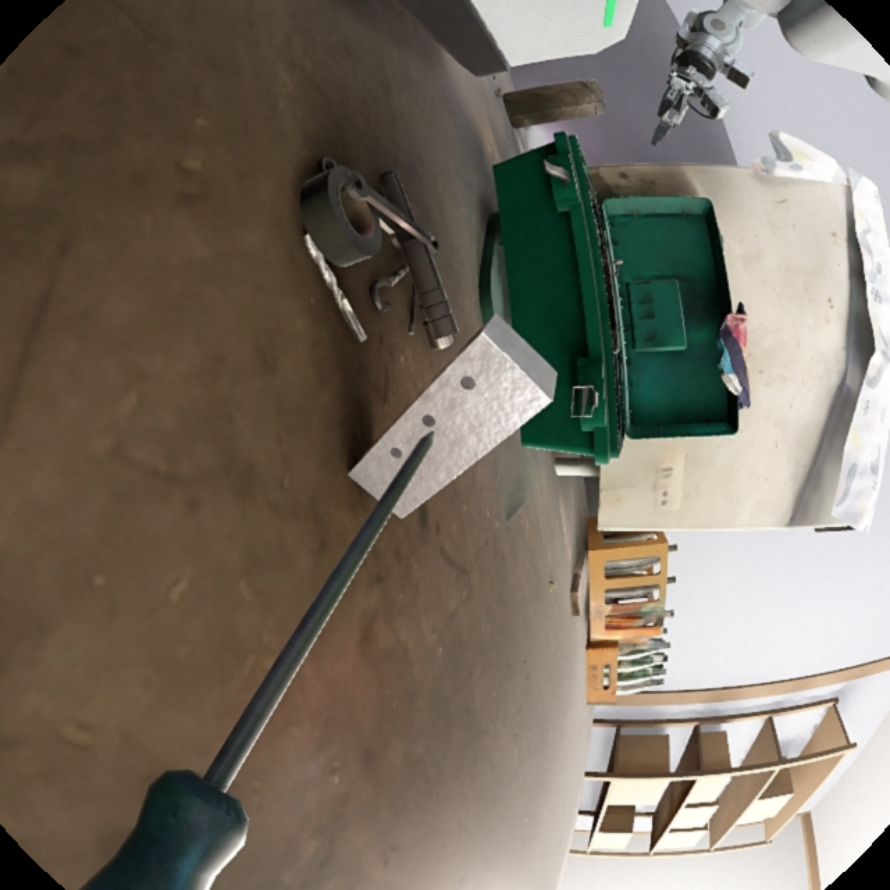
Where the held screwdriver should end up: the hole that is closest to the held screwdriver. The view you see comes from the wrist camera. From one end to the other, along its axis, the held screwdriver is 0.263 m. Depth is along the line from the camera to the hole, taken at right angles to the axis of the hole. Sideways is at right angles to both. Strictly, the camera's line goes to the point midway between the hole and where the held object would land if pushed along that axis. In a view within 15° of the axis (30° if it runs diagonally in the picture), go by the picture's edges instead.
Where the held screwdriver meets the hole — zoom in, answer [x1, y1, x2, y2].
[370, 370, 510, 510]
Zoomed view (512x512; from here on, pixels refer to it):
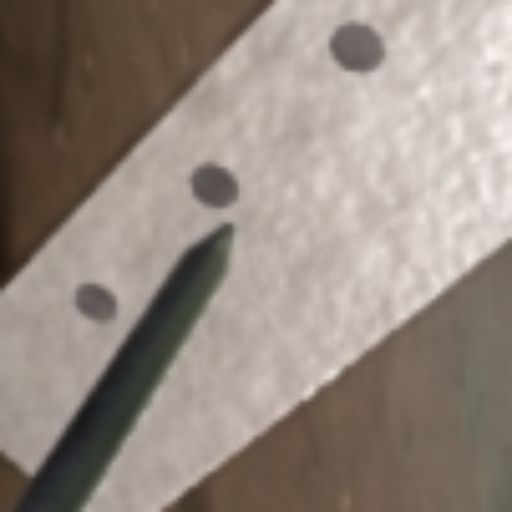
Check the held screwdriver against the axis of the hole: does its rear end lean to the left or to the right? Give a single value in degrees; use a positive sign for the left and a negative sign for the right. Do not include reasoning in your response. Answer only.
+0.6
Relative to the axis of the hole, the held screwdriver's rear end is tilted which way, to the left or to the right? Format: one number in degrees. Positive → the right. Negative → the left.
-0.6
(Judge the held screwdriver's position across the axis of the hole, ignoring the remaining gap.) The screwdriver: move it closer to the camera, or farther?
Farther
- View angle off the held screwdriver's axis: 37.7°
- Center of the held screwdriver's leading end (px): (228, 229)
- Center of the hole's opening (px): (214, 186)
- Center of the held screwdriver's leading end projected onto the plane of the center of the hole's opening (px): (256, 183)
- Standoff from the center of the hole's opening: 10.9 mm
